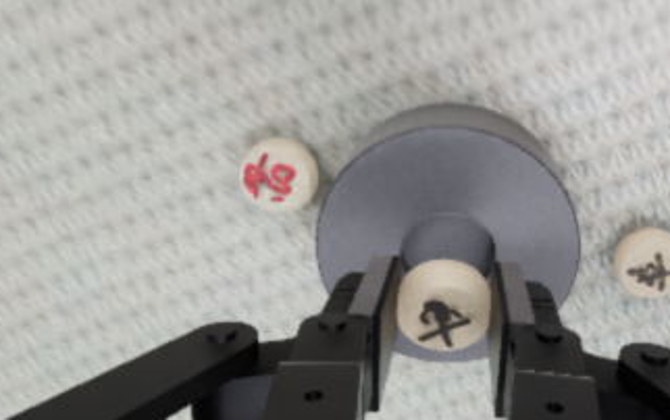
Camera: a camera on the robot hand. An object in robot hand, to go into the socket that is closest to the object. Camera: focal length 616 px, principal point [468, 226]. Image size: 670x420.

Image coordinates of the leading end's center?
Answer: [445, 291]
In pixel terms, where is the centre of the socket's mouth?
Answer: [448, 255]
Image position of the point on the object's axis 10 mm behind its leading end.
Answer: [443, 318]
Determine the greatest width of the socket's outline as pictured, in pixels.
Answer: 96
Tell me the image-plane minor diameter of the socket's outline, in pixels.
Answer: 85
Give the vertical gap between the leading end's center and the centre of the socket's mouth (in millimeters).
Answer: 30.3
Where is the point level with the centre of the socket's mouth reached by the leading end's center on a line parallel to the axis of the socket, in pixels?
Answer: [448, 241]
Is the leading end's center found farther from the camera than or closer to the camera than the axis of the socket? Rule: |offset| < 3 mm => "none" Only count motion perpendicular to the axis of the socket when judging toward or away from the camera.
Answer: Closer
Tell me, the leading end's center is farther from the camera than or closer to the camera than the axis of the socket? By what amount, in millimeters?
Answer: 4.6 mm closer
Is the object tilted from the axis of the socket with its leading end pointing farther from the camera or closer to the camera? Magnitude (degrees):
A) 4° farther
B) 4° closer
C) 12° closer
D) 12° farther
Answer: C
